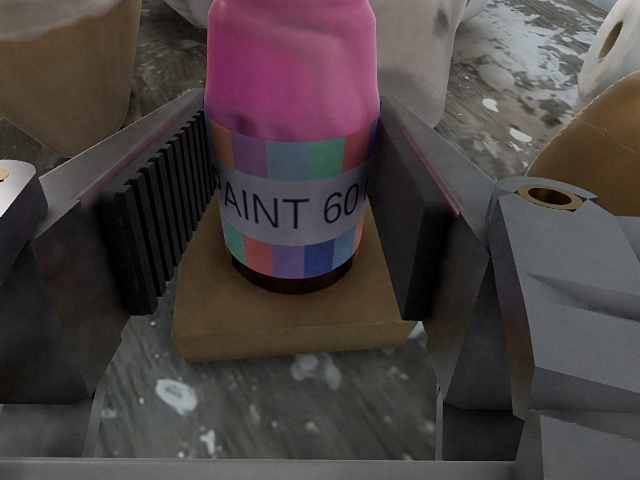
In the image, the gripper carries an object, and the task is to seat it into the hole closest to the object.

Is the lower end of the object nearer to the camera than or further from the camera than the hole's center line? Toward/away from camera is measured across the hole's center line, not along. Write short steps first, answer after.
Leading end at [293, 231], hole at [293, 234]
Gap along the axis ≈ 4.9 mm
Pushed straight in, it lands at [293, 240]
Its miss has a component of 6.4 px nearer to the camera
Scale that way ≈ 2.64 px/mm
Offset = 6.4 / 2.64 = 2.4 mm
Answer: nearer
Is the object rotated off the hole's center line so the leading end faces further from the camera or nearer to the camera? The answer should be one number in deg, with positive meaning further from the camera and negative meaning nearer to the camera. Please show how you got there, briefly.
If it were straight, the object would be seen about 36° from end-on
It's seen about 48° from end-on
Its top leans 48 - 36 = 12° further from the camera, so its leading end points nearer to the camera
Answer: -12
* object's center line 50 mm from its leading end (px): [293, 58]
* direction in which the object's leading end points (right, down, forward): [-0.04, 0.73, 0.69]
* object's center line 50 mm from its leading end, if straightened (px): [297, 83]
